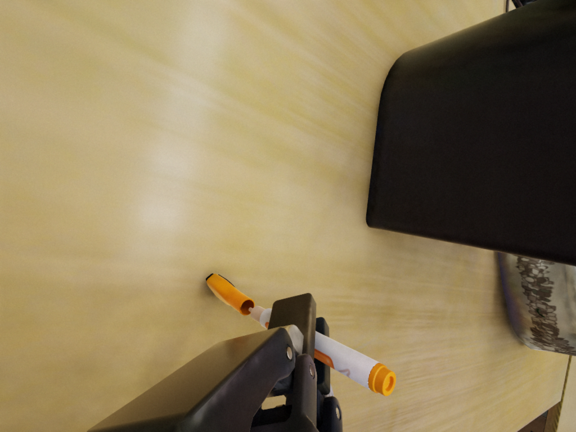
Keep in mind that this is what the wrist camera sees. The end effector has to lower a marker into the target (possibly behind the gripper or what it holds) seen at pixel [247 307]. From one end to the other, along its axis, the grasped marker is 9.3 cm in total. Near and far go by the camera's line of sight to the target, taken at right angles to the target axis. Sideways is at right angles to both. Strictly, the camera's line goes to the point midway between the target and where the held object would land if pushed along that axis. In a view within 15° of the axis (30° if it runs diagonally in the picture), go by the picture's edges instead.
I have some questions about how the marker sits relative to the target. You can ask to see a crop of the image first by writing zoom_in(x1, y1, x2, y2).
zoom_in(200, 260, 300, 360)
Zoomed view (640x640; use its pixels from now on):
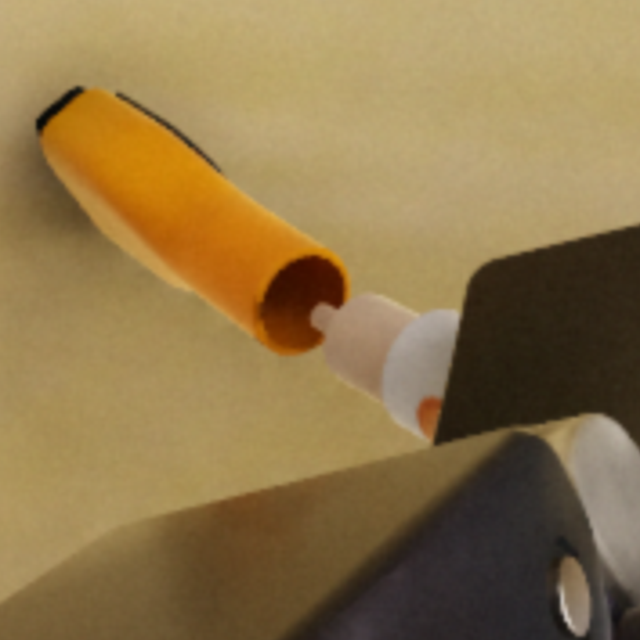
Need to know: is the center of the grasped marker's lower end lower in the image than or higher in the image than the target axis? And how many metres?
0.0002 m lower
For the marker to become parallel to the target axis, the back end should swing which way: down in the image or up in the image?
Down
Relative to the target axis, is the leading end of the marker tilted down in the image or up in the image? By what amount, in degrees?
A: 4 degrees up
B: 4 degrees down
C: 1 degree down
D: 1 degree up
B
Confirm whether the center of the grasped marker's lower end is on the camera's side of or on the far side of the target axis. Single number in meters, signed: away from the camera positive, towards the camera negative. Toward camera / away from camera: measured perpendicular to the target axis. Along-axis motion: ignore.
0.0003
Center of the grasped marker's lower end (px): (315, 313)
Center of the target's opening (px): (303, 302)
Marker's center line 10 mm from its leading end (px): (377, 347)
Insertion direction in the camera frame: [-0.59, -0.11, 0.80]
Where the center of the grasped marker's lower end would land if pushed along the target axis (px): (304, 304)
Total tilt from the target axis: 4 degrees
